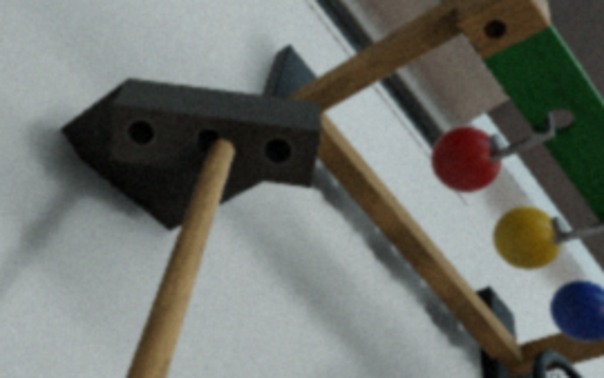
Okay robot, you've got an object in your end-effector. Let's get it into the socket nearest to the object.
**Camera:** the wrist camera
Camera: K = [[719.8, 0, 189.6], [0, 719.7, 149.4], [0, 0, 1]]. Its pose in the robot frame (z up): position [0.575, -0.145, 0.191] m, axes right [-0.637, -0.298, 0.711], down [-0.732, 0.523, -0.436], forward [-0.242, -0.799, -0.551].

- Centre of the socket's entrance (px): (208, 141)
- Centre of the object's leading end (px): (222, 148)
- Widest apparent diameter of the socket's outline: 27 px
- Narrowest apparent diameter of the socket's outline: 24 px
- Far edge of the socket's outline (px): (205, 153)
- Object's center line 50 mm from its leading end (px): (194, 232)
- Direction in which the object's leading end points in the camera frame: [0.19, -0.46, 0.87]
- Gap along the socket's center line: 3.6 mm
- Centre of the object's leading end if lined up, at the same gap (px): (207, 146)
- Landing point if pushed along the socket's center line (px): (223, 144)
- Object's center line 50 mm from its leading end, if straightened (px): (204, 226)

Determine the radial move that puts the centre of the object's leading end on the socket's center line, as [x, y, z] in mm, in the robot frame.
[3.7, 0.7, -3.3]

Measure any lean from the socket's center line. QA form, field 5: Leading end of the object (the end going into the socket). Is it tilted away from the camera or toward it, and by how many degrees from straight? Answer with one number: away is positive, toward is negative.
-3.4°

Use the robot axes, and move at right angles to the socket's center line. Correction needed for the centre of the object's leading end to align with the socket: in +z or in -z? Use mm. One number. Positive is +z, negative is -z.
-3.3

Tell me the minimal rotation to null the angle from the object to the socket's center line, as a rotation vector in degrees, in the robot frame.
[4, 0, 0]

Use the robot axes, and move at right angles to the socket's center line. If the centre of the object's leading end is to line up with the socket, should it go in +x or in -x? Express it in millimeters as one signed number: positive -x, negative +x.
-3.7

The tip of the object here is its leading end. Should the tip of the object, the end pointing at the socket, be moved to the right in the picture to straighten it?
No

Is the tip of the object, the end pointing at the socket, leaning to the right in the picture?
Yes
